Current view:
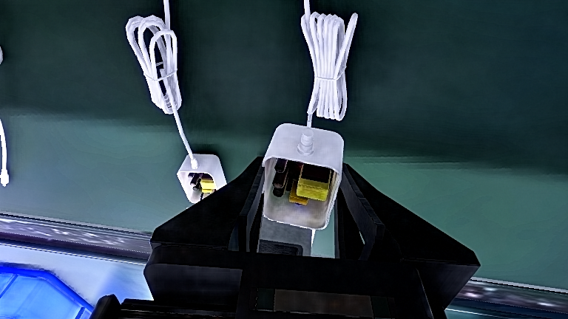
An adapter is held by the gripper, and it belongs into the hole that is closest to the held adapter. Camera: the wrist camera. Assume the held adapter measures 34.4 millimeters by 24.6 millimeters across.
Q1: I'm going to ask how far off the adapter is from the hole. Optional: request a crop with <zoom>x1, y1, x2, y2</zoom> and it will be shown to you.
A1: <zoom>160, 40, 420, 300</zoom>
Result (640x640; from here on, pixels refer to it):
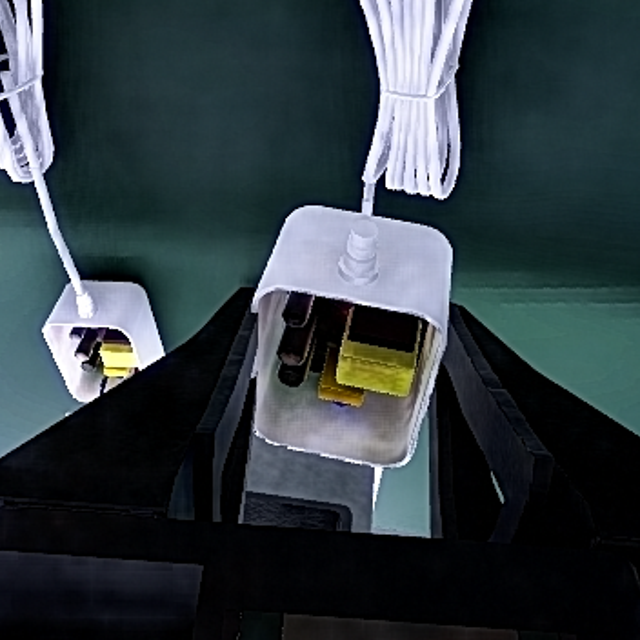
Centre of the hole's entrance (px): [276, 544]
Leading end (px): [336, 412]
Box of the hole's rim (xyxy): [202, 494, 344, 600]
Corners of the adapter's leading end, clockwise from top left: [286, 358], [406, 383], [393, 472], [261, 443]
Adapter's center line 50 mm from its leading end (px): [363, 245]
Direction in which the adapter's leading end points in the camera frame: [-0.07, 0.70, 0.71]
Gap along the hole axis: 63 mm
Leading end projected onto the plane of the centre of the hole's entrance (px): [313, 550]
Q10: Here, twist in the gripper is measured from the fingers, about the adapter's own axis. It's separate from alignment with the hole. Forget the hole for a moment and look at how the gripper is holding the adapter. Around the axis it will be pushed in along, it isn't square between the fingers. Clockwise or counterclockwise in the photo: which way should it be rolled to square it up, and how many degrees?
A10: counterclockwise, 9.3 degrees
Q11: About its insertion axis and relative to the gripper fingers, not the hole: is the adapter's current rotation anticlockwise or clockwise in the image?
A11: clockwise
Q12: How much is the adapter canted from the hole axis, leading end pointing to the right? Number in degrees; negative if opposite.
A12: 0.3
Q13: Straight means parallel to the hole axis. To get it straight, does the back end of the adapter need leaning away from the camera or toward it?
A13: Away from the camera
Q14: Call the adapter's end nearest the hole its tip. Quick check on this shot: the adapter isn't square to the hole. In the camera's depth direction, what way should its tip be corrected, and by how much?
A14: Toward the camera, 1.9°
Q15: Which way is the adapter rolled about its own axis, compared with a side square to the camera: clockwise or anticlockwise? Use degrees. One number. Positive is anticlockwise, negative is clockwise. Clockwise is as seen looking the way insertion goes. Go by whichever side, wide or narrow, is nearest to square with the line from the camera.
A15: -2.9
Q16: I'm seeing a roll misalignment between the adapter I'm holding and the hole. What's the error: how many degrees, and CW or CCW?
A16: 5.2° CW
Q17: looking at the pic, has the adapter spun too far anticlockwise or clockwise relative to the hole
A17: clockwise
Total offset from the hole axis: 11 mm
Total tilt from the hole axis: 1.9 deg
